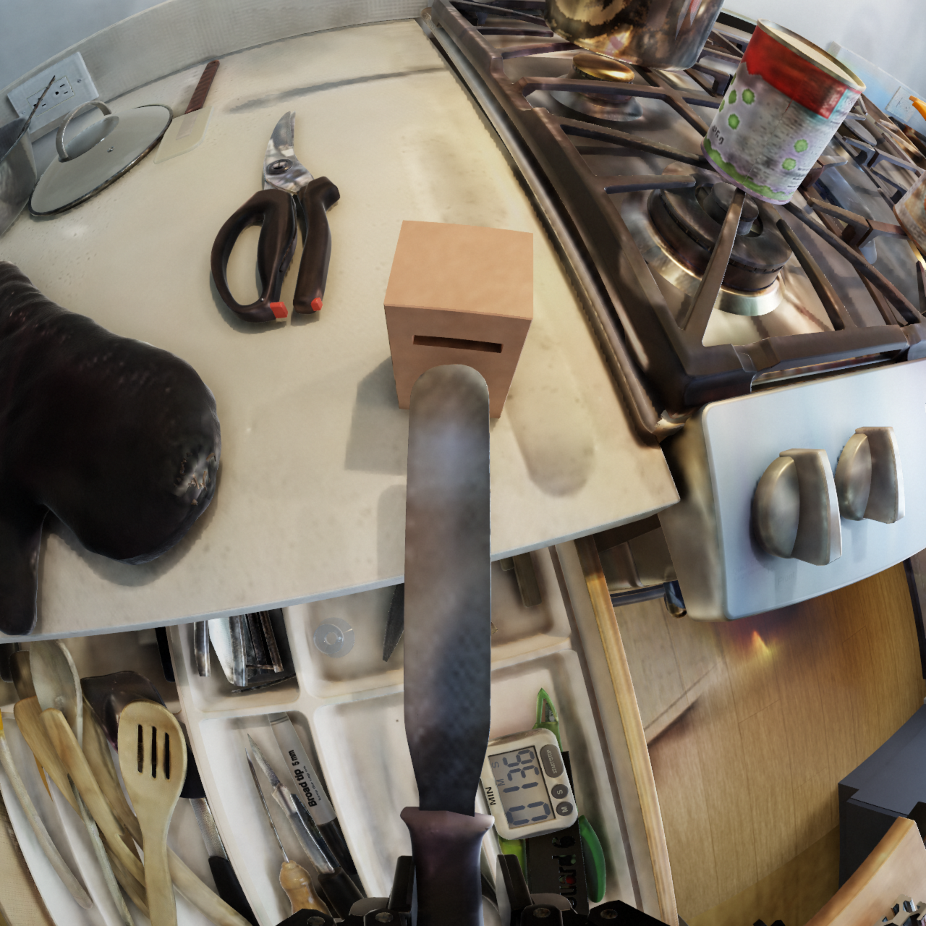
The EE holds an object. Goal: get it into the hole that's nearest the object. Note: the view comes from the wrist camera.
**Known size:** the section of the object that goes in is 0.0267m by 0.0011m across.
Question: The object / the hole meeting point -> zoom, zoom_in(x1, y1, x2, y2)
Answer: zoom_in(310, 220, 770, 680)
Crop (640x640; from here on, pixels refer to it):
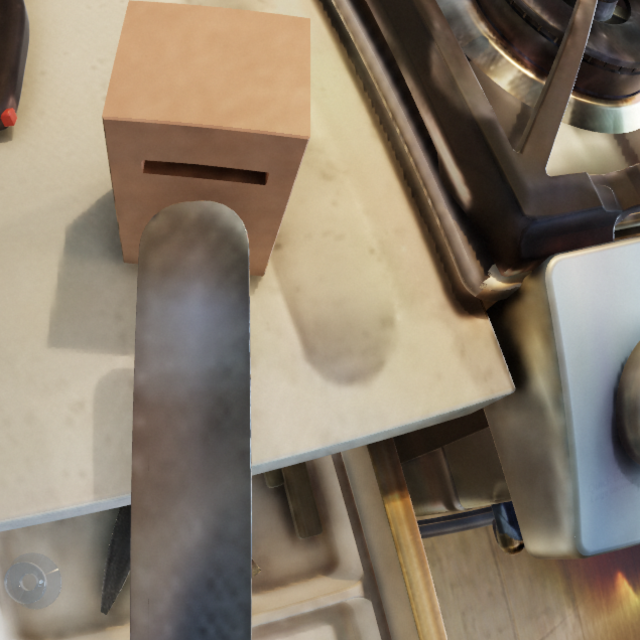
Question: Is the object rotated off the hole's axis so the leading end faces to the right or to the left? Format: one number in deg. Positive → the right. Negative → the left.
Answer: -6
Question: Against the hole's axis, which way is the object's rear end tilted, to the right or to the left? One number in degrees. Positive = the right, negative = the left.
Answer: 6
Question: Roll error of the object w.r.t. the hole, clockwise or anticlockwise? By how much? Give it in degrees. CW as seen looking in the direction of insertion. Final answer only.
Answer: 14° anticlockwise
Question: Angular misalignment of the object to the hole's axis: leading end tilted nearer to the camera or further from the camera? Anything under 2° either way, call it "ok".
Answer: Nearer
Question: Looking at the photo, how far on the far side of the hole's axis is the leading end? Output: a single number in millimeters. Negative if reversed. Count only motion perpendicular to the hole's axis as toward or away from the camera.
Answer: -2.5
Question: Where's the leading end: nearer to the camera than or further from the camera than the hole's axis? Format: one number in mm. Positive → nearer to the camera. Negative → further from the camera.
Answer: 2.5
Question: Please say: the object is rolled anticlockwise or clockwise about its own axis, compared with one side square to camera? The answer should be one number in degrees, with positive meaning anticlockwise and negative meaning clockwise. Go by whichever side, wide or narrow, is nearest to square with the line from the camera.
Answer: 13
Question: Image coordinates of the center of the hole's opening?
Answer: (204, 172)
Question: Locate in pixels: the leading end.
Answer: (192, 201)
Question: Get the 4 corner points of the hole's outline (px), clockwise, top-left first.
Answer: (141, 159), (269, 172), (266, 185), (142, 173)
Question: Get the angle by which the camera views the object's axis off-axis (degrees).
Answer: 68
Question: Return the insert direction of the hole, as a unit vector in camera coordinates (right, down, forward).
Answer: [0.08, -0.95, 0.31]
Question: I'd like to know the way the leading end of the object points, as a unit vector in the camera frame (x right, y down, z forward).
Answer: [-0.01, -0.98, 0.18]
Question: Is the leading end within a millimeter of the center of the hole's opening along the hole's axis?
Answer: No
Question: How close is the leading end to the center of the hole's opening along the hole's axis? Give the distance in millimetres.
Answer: 10.5 mm
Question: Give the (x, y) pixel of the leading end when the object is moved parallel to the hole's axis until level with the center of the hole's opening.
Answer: (196, 165)
